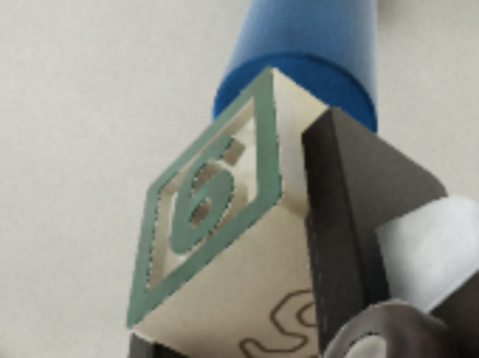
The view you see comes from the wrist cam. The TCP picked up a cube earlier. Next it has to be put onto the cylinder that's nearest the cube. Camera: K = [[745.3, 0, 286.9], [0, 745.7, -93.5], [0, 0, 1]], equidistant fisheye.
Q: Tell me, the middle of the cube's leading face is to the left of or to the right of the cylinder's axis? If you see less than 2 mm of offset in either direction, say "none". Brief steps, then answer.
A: Leading end at x=281, y=179, cylinder at x=293, y=129
Gap along the axis ≈ 14.3 mm
Pushed straight on, it lands at x=289, y=128
Its miss has a component of 3.3 px to the left
Scale that way ≈ 5.87 px/mm
Offset = 3.3 / 5.87 = 0.6 mm
Final answer: none
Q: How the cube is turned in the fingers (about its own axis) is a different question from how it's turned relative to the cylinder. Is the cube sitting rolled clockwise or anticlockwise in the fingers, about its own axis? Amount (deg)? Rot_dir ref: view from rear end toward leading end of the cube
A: 1° clockwise
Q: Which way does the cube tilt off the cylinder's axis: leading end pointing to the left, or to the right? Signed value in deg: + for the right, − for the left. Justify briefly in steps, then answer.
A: Leading end at x=281, y=179
30 mm back along its center line: x=296, y=324
If it were straight, that would be at x=257, y=324
The difference has a component of 38.0 px to the right
At about 8.23 px/mm, that's 38.0 / 8.23 = 4.6 mm
Its rear end leans asin(4.6 / 30) = 9° that way, so its leading end points to the left
Final answer: -9
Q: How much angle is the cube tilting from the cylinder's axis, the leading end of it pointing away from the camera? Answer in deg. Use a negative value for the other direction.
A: 1
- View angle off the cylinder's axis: 34°
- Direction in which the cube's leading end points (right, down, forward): [-0.06, -0.29, 0.95]
